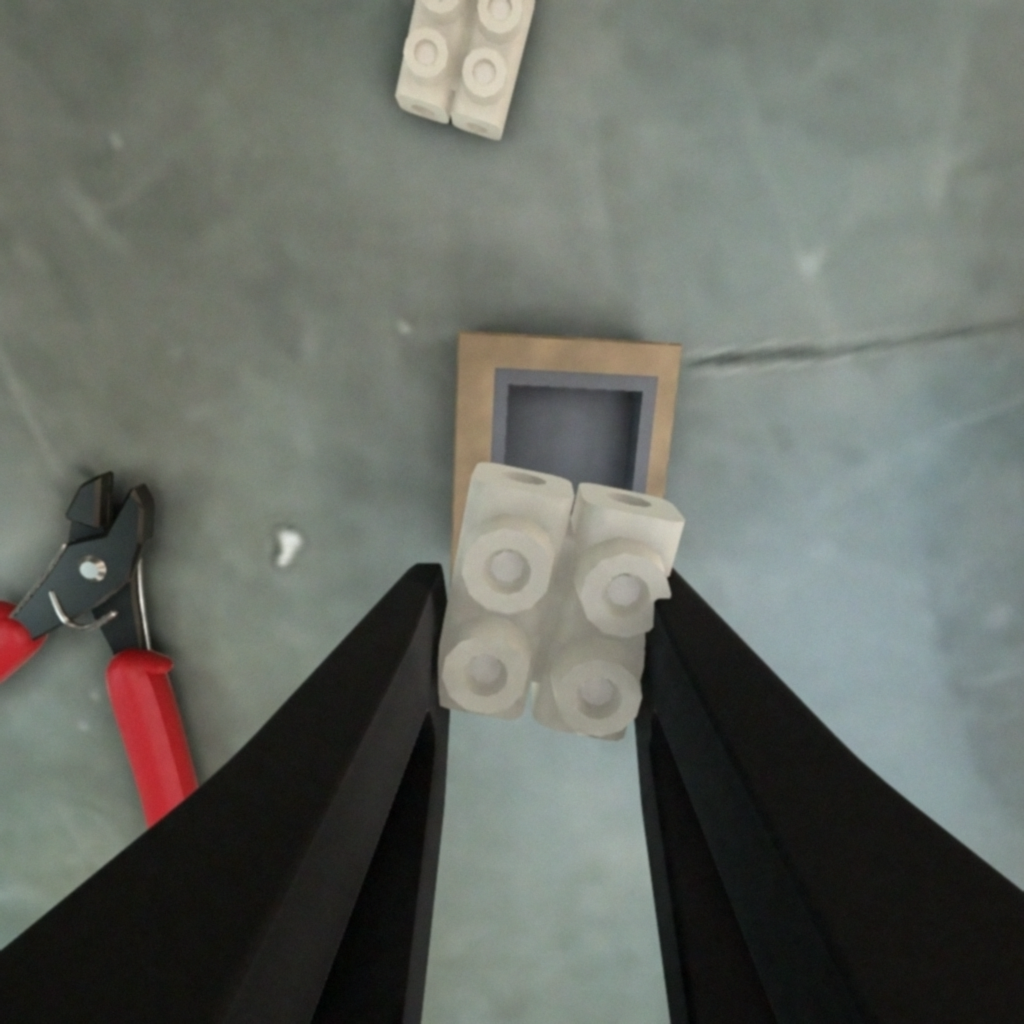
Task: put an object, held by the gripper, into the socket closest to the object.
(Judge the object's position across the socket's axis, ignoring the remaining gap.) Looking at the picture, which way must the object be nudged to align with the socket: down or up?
Up
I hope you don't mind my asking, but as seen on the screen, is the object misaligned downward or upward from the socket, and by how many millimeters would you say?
Downward, 3.5 mm
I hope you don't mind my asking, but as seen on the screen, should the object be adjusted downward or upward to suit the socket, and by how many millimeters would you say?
Upward, 3.5 mm
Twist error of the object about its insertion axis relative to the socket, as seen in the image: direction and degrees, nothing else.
clockwise 8.4°
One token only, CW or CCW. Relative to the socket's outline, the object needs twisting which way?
CCW
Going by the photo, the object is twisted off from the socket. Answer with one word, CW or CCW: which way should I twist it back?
CCW
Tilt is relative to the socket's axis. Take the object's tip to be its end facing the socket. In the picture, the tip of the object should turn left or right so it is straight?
left
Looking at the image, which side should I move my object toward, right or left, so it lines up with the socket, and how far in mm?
Right, 7.4 mm
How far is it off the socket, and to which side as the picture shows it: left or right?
7.4 mm to the left
